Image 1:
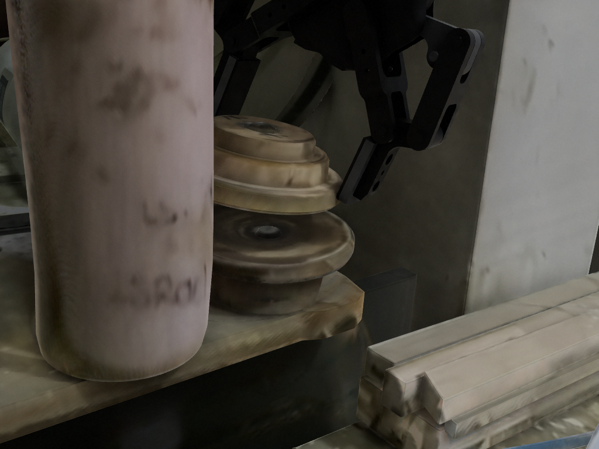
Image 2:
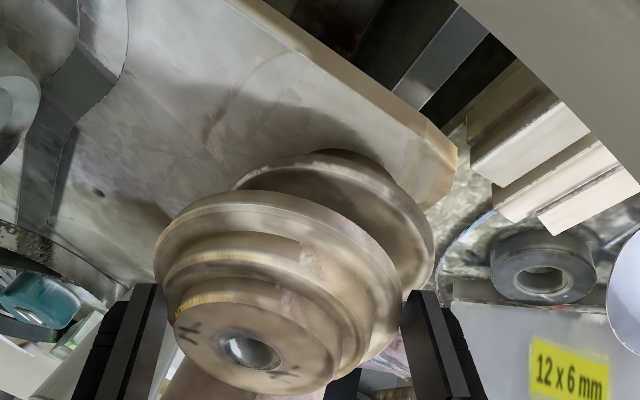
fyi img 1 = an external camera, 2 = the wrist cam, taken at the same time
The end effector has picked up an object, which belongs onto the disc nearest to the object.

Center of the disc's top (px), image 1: (269,228)
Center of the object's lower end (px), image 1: (254,184)
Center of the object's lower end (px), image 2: (280,283)
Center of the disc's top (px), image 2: (322,251)
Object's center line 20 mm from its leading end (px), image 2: (265,326)
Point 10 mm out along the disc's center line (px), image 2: (315,269)
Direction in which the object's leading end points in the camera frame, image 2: [0.19, -0.61, 0.77]
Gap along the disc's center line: 0.022 m
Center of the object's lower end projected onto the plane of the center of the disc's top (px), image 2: (297,242)
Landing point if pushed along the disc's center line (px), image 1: (252,222)
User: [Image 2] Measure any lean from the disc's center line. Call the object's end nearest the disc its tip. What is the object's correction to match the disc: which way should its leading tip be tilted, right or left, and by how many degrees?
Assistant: Right, 3 degrees
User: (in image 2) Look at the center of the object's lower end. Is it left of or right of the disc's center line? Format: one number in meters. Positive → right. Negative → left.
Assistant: -0.012
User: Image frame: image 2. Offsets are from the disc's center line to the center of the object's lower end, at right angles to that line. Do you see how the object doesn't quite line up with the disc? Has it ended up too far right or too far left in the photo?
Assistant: It's ended up too far left.
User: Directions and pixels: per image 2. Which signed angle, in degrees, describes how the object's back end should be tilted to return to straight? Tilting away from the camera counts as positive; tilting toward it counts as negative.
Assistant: +6°
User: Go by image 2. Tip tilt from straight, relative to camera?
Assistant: 6° away from the camera.
